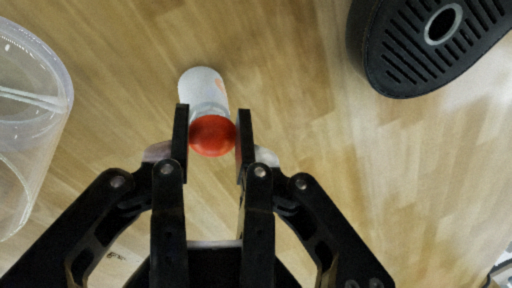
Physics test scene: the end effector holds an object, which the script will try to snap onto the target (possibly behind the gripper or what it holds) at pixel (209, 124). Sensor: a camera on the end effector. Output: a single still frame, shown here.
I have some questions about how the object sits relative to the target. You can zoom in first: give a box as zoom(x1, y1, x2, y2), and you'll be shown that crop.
zoom(150, 70, 250, 170)
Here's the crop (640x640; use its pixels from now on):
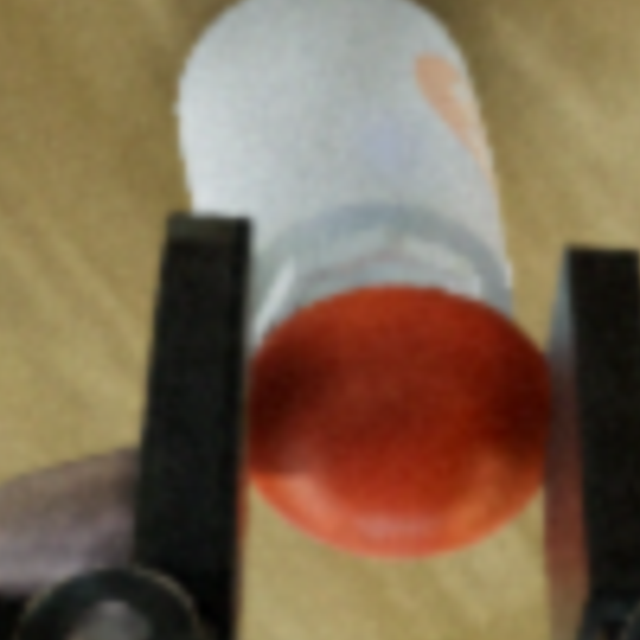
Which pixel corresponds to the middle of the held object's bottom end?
[400, 410]
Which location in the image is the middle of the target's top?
[379, 351]
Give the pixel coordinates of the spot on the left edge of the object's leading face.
[242, 430]
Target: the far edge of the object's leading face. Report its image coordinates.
[425, 524]
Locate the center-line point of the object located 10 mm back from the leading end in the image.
[401, 482]
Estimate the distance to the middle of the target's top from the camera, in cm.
17.6 cm
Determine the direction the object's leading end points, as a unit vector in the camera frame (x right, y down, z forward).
[-0.13, -0.66, 0.74]
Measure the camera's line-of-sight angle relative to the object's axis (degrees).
39
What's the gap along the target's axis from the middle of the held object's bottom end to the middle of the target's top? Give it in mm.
11.9 mm
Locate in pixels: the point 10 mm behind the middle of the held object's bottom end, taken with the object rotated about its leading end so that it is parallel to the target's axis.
[415, 479]
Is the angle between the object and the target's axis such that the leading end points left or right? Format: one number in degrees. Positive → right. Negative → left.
7
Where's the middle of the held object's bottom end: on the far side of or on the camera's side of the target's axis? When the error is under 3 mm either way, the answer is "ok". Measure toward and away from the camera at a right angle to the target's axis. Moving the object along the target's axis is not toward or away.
ok
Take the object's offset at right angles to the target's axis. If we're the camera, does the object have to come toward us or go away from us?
away from us
